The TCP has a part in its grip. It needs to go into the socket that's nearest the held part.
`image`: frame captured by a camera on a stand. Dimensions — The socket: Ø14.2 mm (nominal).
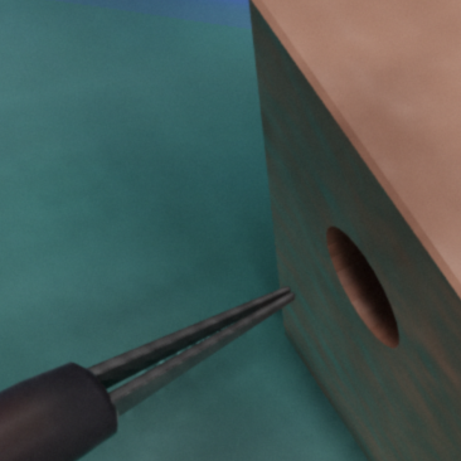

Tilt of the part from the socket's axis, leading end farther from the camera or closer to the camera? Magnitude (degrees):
farther, 9°
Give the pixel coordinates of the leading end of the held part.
(292, 292)
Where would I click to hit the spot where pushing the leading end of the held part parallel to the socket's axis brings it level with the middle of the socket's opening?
(338, 268)
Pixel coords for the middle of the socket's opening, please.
(362, 288)
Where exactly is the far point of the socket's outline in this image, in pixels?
(347, 295)
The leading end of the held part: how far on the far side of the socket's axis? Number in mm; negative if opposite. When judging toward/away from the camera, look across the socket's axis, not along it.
4.6
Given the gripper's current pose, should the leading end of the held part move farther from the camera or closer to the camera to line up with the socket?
closer
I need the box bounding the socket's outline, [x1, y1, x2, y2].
[326, 226, 399, 348]
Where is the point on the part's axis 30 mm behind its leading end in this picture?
(24, 435)
